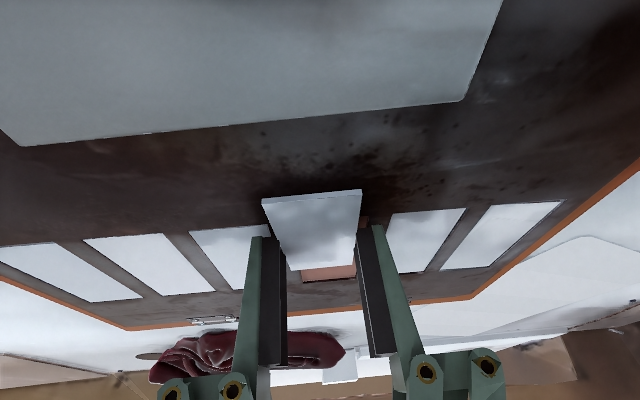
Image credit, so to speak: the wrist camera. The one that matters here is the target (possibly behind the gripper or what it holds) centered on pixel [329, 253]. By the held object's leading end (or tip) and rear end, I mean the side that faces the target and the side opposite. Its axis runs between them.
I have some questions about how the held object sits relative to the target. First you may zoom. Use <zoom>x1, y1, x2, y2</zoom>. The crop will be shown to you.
<zoom>60, 40, 420, 400</zoom>
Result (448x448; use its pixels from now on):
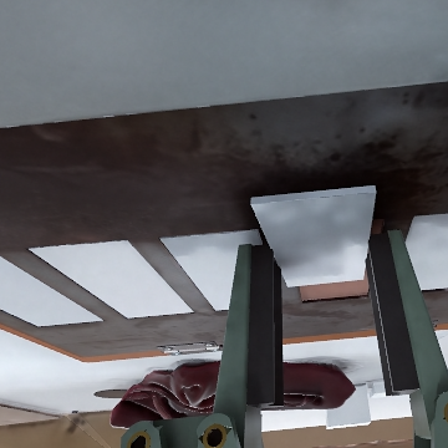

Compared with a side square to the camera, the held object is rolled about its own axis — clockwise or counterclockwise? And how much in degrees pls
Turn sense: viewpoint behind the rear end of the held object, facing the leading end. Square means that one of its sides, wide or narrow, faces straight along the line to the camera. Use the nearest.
counterclockwise, 1.2°

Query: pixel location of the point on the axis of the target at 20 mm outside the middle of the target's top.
(340, 308)

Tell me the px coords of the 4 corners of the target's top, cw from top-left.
(286, 221), (384, 213), (367, 294), (301, 300)

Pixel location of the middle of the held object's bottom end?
(320, 245)

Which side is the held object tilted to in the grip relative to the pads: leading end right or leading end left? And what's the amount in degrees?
Unclear from this view: probably between 32.0° left and 15.0° right. I'd look again from closer, or from another side.

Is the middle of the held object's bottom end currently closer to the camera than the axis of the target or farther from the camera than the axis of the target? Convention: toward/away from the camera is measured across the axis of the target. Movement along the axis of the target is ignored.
closer

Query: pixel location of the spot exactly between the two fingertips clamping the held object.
(321, 252)

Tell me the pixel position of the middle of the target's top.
(335, 265)

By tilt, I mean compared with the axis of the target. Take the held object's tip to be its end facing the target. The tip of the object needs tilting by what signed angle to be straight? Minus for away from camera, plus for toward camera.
-5.2°

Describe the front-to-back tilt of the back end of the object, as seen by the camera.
Leaning away from the camera

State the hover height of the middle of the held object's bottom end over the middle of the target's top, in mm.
5.8 mm

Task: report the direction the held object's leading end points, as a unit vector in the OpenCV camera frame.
[-0.09, -0.85, 0.52]
